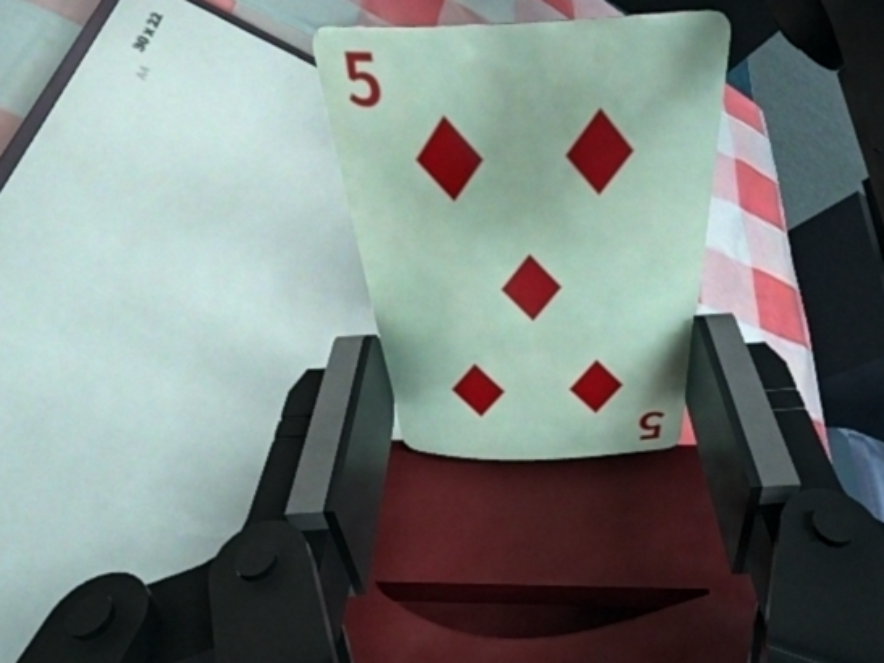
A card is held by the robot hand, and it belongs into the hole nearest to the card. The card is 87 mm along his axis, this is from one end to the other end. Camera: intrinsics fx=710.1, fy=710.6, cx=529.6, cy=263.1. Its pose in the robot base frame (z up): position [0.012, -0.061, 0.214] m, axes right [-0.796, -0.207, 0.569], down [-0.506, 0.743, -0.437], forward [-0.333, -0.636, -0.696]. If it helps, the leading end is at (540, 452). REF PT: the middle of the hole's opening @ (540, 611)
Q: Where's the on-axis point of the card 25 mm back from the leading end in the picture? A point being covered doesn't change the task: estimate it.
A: (535, 363)

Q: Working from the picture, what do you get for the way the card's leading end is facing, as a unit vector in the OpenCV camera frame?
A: [0.04, 0.81, 0.59]

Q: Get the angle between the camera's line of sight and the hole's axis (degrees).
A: 13

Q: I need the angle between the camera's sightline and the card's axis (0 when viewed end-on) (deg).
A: 39

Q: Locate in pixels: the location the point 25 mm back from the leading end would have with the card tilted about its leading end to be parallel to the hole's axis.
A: (539, 392)

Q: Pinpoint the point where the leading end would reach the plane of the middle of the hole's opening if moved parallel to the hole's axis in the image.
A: (540, 460)

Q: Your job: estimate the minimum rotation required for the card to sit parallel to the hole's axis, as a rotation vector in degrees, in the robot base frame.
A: [-12, -4, 9]

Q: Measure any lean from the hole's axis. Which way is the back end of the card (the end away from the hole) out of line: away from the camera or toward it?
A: Away from the camera

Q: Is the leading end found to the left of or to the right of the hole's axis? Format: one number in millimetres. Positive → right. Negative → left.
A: +1

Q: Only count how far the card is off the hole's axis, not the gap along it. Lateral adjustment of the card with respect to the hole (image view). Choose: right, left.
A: Left

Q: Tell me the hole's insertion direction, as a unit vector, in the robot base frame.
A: [-0.59, -0.03, -0.81]

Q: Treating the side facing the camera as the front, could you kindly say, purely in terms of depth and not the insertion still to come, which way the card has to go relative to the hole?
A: Toward the front

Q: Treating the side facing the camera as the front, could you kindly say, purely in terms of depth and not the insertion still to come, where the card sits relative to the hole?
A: Behind it

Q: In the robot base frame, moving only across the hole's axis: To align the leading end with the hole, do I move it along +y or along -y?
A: +y
